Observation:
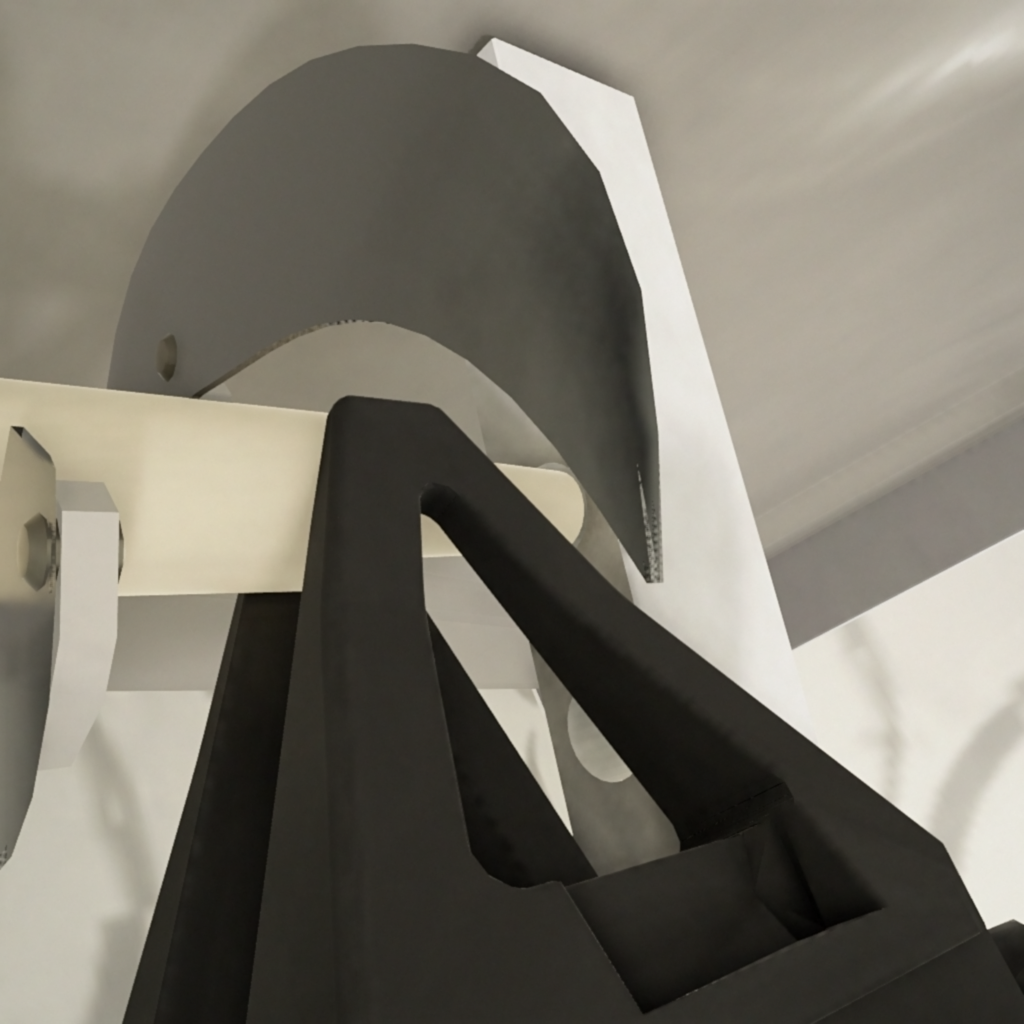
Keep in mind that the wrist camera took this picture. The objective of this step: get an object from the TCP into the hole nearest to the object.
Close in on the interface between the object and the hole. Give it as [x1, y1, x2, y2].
[430, 400, 630, 600]
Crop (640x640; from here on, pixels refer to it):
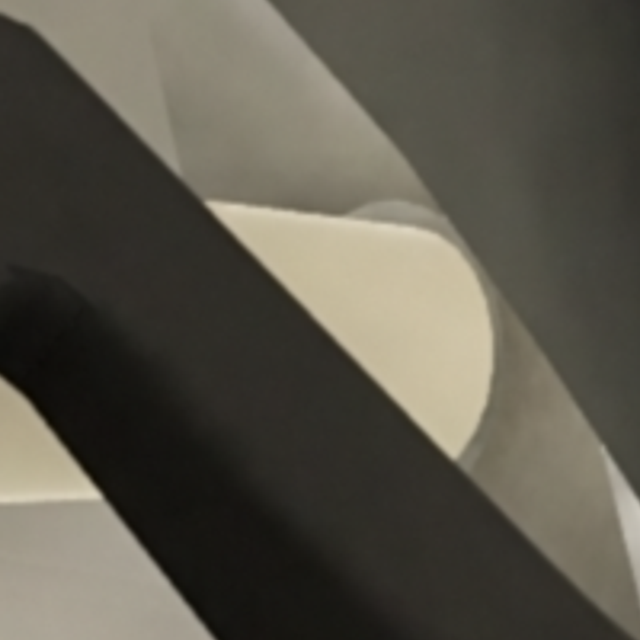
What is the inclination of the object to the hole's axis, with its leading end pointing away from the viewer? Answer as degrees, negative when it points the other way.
-3
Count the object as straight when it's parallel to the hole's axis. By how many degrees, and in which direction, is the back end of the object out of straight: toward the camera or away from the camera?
3°, away from the camera
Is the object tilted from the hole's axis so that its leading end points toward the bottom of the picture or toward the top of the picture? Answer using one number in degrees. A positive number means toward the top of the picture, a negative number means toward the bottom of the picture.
-3
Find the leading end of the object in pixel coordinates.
[404, 355]
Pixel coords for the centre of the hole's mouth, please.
[390, 356]
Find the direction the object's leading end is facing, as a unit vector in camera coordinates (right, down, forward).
[0.77, 0.03, 0.63]
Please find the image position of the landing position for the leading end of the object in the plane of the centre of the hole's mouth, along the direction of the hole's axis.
[449, 354]
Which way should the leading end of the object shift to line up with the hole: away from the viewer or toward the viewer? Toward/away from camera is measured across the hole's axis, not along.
away
